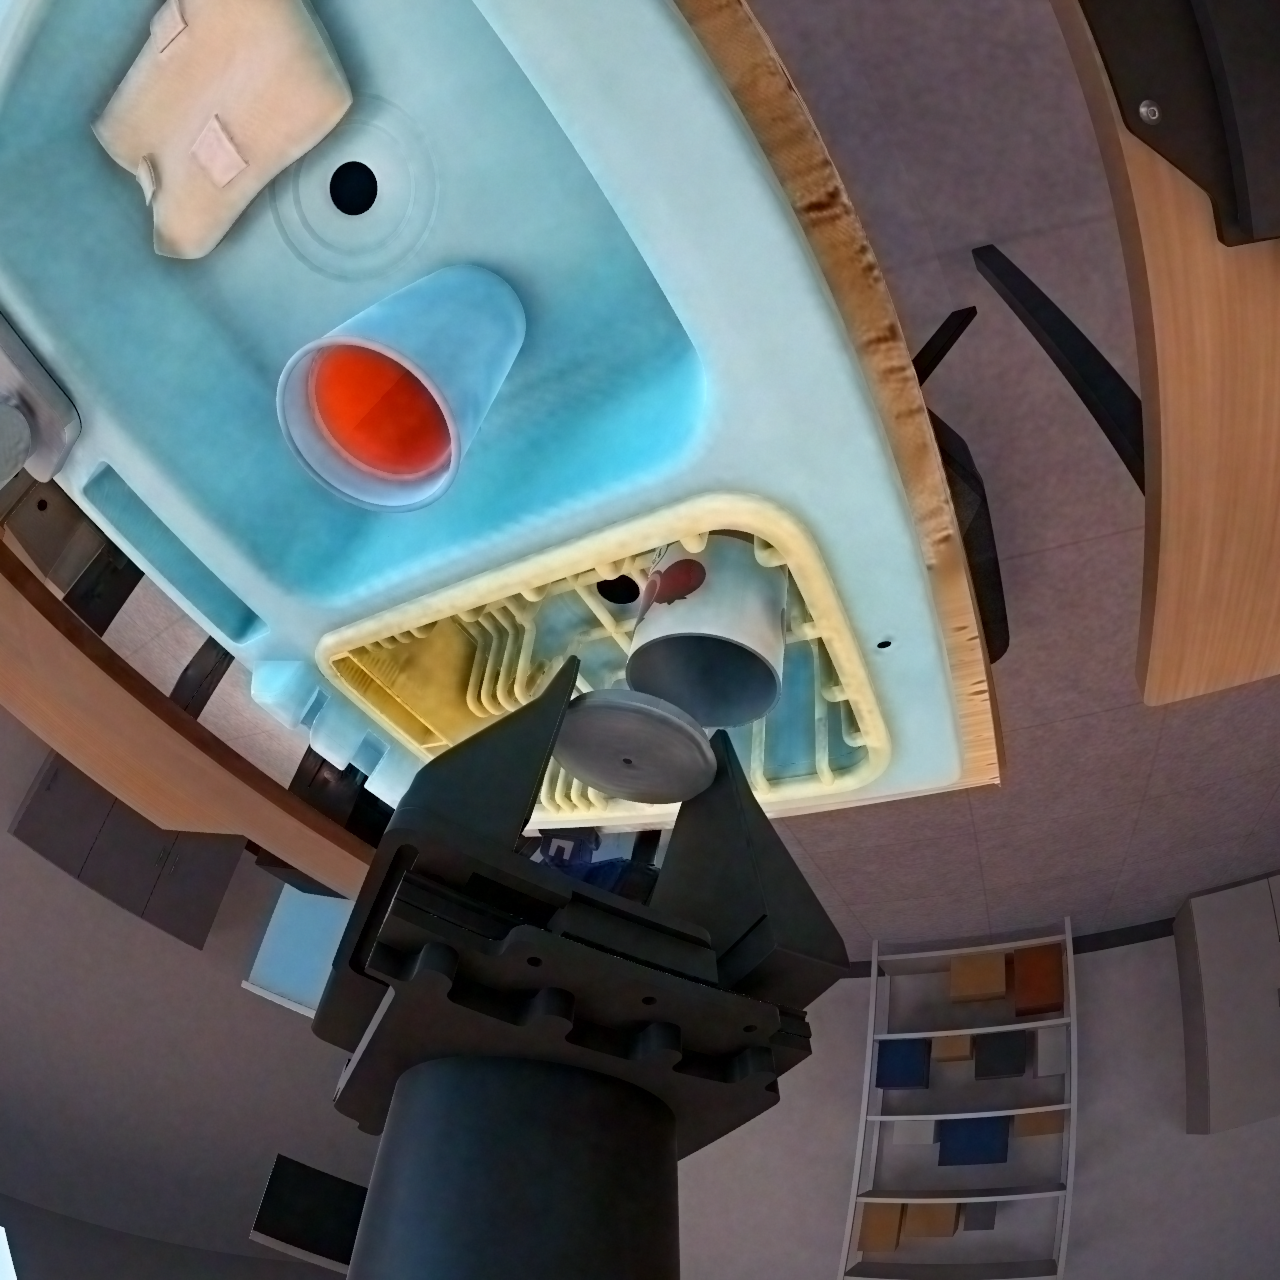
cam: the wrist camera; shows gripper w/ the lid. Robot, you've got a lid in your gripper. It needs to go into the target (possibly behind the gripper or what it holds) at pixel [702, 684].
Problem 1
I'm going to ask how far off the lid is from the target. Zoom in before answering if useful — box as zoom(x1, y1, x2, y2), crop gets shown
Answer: zoom(420, 480, 830, 890)
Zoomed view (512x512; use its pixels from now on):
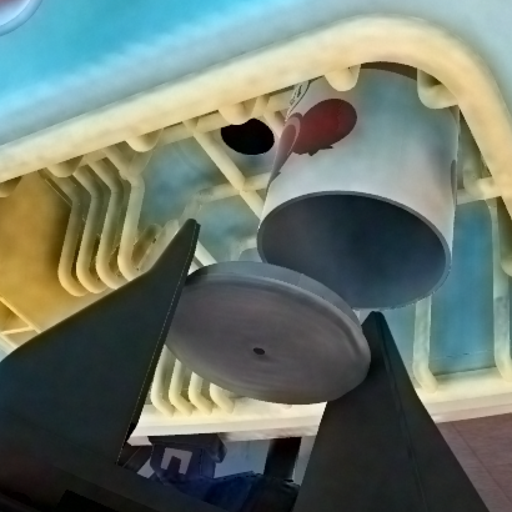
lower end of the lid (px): (268, 322)
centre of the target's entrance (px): (352, 255)
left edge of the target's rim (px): (260, 238)
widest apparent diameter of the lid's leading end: 192 px
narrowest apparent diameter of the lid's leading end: 105 px
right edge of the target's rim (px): (444, 271)
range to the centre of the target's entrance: 18.4 cm
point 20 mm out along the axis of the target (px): (341, 329)
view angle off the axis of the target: 53°
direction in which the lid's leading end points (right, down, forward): [0.23, -0.71, 0.66]
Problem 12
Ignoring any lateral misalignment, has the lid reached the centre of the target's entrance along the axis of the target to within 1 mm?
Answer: no
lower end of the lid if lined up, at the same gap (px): (341, 327)
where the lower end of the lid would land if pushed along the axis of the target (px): (283, 250)
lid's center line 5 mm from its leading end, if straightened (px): (264, 341)
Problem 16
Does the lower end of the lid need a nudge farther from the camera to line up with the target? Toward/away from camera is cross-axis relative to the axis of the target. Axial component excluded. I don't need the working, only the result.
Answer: no
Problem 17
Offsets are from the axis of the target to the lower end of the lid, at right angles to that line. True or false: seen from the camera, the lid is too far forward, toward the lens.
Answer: False
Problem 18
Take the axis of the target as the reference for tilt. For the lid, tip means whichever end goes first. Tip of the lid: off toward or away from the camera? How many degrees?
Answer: Away, 2°
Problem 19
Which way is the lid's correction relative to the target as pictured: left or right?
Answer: Right
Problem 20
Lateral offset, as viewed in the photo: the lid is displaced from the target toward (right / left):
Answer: Left
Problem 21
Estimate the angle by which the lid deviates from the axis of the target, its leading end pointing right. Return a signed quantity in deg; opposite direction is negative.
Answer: 3
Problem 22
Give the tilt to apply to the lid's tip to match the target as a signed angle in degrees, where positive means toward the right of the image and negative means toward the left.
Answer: -3°
